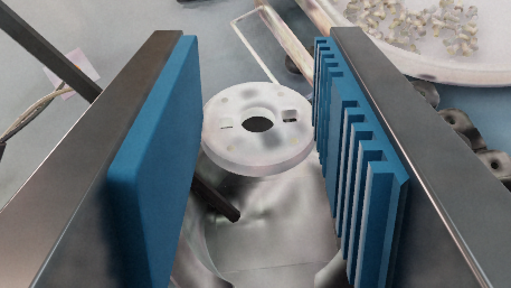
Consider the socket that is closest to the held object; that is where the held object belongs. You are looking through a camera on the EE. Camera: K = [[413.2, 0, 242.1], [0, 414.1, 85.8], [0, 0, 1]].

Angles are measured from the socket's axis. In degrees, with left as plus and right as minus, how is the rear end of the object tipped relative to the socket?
-9°
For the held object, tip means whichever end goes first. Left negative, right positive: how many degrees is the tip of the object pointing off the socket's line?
-9°
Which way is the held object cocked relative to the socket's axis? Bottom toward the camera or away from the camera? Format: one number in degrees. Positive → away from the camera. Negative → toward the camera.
-14
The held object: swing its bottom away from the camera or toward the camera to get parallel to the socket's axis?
away
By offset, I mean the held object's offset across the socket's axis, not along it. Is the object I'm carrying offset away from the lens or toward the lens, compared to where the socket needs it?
It's offset away from the lens.
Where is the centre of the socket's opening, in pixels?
(263, 192)
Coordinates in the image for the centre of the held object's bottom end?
(257, 128)
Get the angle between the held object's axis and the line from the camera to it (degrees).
43
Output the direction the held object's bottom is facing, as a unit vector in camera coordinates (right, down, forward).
[0.04, 0.75, 0.66]
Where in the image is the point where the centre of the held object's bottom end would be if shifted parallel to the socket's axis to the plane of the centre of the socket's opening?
(260, 140)
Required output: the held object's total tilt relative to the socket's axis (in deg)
17
